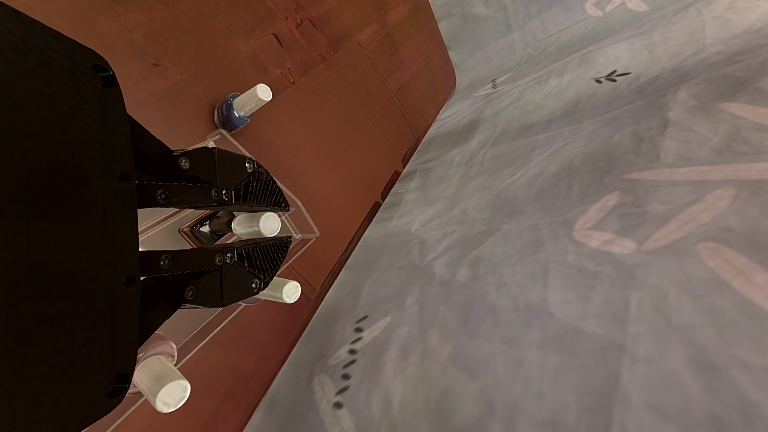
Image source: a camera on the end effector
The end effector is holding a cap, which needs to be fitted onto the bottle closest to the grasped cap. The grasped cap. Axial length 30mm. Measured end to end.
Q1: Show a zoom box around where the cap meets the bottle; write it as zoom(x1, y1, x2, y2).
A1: zoom(190, 170, 290, 270)
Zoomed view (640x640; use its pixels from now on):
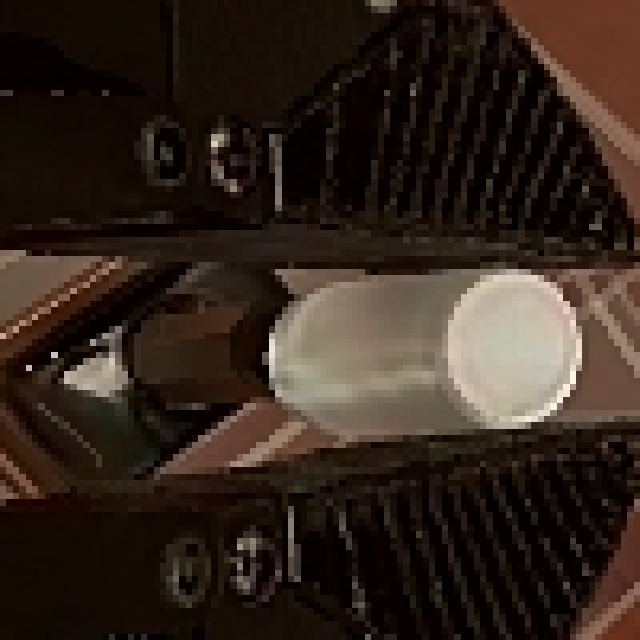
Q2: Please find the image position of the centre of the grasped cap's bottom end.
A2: [344, 359]
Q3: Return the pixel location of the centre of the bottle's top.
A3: [283, 347]
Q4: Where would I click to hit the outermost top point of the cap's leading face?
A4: [337, 282]
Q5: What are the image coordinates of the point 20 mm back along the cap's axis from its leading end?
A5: [454, 351]
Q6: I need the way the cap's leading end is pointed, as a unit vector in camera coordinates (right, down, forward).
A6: [-0.83, 0.06, 0.56]
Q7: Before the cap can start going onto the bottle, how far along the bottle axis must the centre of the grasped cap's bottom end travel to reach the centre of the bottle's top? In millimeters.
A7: 22.8 mm
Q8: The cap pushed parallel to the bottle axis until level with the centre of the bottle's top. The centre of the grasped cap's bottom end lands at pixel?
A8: [253, 367]
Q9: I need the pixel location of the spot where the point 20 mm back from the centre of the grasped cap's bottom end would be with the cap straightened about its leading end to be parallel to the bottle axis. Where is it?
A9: [437, 351]
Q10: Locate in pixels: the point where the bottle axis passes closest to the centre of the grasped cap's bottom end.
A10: [375, 338]
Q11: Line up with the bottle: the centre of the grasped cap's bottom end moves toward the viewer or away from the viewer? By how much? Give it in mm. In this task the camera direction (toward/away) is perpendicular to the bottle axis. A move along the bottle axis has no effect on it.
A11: 3.5 mm away
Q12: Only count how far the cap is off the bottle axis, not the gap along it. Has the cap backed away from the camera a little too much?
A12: No
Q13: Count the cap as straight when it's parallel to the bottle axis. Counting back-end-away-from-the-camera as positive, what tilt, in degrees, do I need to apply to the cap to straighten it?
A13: -5.2 degrees
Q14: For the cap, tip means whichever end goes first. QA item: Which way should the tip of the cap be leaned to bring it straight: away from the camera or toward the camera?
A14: The tip should be leaned 5.2° away from the camera.
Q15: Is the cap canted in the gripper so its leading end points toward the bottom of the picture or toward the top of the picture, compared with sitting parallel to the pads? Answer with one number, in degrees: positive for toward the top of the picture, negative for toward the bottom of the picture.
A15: -0.1
